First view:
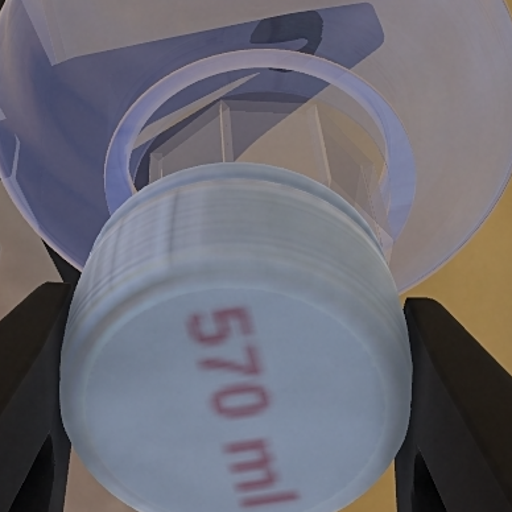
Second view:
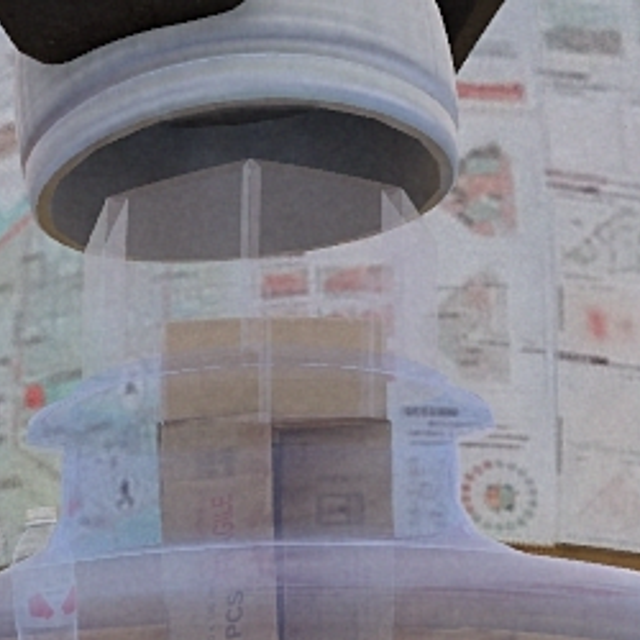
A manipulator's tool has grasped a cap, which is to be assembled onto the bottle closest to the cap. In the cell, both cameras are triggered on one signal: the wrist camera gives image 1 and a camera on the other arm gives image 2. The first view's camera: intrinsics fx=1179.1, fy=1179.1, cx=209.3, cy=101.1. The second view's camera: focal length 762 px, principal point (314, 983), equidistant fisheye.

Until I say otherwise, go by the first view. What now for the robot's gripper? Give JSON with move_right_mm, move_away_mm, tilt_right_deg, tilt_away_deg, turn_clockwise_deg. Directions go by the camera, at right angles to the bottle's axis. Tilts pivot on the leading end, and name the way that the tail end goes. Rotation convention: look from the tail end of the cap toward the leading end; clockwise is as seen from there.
{"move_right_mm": 3.3, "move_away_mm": 0.2, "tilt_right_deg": 3, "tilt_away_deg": 4, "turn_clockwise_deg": 0}

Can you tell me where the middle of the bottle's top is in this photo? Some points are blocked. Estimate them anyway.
(267, 276)

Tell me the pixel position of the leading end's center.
(236, 292)

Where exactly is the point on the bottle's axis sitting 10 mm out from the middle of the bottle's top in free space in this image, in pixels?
(273, 339)

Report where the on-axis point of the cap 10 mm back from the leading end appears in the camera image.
(235, 352)

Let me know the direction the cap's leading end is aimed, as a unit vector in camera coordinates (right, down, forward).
[0.03, -0.44, 0.90]

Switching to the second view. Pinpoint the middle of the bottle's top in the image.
(259, 235)

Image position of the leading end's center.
(245, 195)

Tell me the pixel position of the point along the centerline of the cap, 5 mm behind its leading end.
(240, 147)

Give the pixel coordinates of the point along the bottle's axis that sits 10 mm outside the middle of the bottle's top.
(260, 142)

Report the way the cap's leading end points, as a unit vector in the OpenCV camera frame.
[0.09, 0.83, 0.54]

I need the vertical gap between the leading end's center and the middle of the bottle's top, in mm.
3

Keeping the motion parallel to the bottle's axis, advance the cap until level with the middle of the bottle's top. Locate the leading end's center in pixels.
(245, 221)

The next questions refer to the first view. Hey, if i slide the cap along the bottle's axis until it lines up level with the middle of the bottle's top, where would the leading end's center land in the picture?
(235, 277)

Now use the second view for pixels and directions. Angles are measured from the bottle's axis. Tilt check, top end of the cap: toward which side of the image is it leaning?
Left

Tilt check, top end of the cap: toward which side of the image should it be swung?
Right
